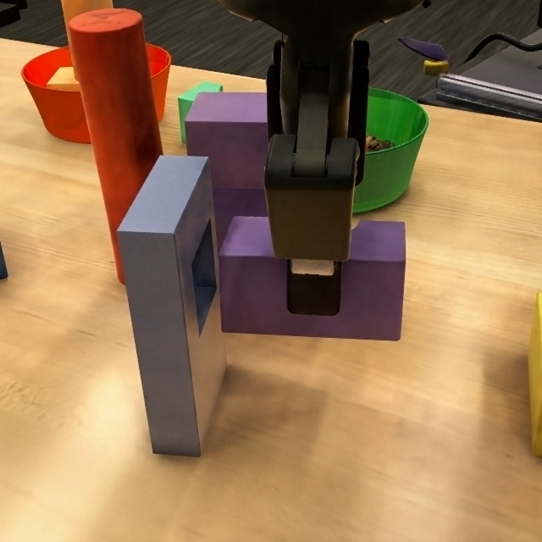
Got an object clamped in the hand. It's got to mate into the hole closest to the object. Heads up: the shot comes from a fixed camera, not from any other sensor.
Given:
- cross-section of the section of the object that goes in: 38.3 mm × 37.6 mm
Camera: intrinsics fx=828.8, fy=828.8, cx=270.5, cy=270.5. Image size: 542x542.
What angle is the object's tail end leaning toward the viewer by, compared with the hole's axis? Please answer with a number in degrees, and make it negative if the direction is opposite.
-1
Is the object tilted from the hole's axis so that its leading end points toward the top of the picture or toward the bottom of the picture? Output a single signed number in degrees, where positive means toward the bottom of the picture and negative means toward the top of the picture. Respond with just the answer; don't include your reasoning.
0
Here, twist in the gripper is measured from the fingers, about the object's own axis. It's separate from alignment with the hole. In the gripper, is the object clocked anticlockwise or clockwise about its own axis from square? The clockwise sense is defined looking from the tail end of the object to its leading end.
Clockwise
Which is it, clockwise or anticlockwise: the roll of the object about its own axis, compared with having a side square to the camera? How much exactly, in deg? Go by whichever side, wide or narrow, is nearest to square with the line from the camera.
29 degrees anticlockwise
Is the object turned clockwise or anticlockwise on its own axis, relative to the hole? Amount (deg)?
5 degrees clockwise
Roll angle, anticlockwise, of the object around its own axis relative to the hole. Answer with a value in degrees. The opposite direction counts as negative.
-5
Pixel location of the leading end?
[226, 273]
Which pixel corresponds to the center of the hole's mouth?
[204, 276]
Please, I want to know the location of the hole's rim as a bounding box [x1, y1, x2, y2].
[191, 216, 216, 338]
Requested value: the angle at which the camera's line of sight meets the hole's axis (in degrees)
78
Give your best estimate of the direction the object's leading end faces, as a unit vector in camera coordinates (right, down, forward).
[-0.99, -0.04, 0.12]
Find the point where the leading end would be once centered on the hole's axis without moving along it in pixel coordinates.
[226, 278]
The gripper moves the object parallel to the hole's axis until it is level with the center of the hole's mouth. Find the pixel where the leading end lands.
[205, 272]
